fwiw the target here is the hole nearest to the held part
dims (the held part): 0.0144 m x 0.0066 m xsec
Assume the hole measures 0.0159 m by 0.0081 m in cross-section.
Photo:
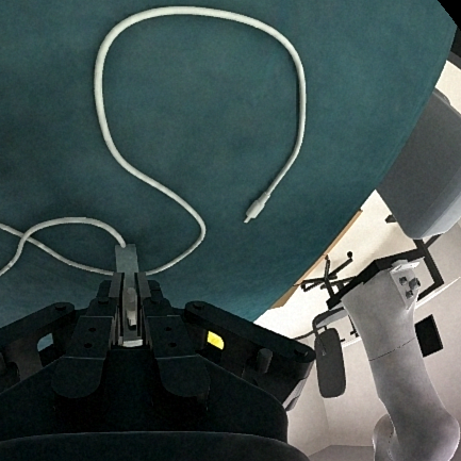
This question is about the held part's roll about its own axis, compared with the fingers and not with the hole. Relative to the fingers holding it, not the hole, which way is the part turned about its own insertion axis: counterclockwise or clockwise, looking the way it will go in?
Counterclockwise
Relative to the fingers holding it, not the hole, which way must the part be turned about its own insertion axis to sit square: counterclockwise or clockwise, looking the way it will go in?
Clockwise
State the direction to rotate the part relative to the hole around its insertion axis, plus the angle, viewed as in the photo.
clockwise, 8°
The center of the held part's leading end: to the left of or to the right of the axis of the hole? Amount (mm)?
left, 2 mm
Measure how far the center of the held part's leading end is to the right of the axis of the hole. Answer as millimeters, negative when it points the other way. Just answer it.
-2
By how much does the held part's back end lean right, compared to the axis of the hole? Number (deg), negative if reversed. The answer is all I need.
+1
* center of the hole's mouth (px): (133, 318)
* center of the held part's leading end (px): (131, 316)
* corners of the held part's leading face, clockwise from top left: (125, 308), (132, 307), (136, 324), (129, 325)
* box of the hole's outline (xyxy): [126, 306, 140, 329]
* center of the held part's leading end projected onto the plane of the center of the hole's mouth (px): (131, 318)
